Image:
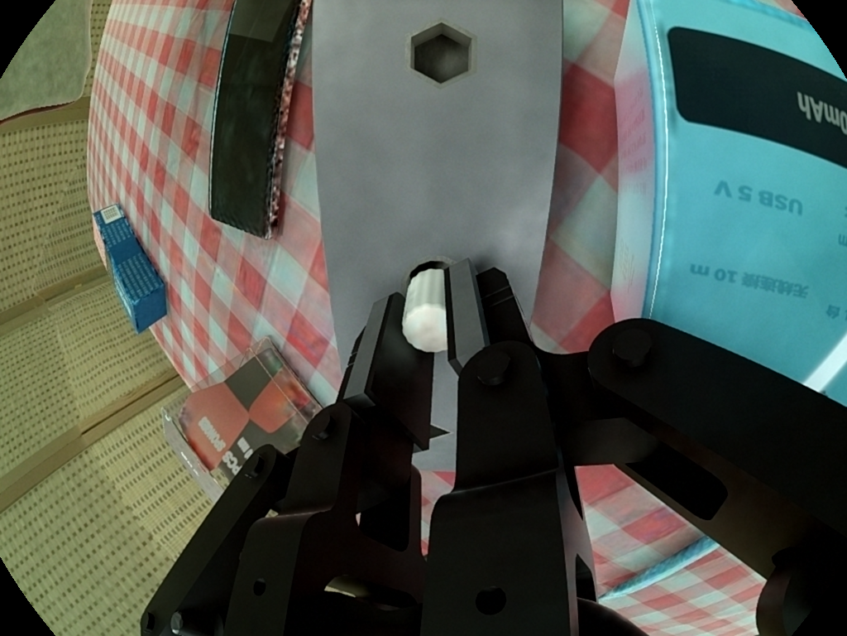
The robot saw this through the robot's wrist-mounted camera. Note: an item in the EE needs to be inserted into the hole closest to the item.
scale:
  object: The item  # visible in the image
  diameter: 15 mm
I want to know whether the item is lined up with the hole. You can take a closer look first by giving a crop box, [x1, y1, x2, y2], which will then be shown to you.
[380, 220, 500, 340]
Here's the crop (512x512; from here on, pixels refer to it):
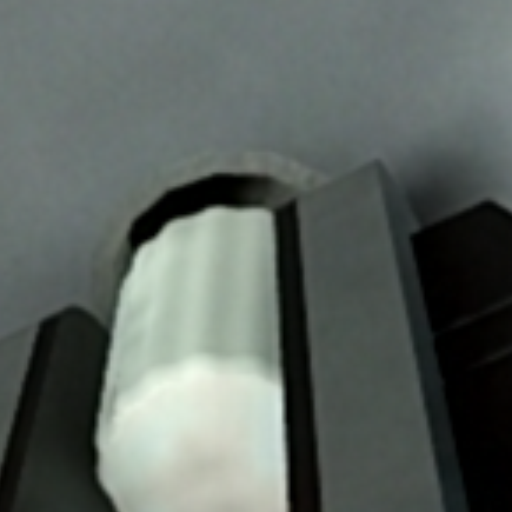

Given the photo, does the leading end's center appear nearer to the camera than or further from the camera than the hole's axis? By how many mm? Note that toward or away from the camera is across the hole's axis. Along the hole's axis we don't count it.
Nearer, 0.3 mm

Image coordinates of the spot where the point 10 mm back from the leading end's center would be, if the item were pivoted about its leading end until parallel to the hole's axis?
[231, 379]

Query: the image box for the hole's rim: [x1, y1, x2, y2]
[113, 172, 364, 397]

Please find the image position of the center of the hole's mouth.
[237, 289]

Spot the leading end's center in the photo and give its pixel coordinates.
[235, 303]

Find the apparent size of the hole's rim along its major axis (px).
253 px

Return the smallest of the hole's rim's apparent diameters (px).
222 px

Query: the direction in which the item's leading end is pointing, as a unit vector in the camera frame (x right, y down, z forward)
[0.06, -0.57, 0.82]

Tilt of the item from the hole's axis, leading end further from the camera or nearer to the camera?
Nearer

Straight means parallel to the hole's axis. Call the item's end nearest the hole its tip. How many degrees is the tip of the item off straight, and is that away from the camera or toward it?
3°, toward the camera

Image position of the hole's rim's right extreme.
[364, 296]

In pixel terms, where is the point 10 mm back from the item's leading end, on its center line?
[230, 386]

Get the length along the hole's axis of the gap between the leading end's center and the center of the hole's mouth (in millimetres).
2.6 mm

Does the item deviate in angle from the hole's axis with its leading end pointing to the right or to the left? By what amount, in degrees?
0 deg

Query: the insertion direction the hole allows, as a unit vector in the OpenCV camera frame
[0.05, -0.53, 0.85]

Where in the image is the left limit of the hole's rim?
[111, 282]
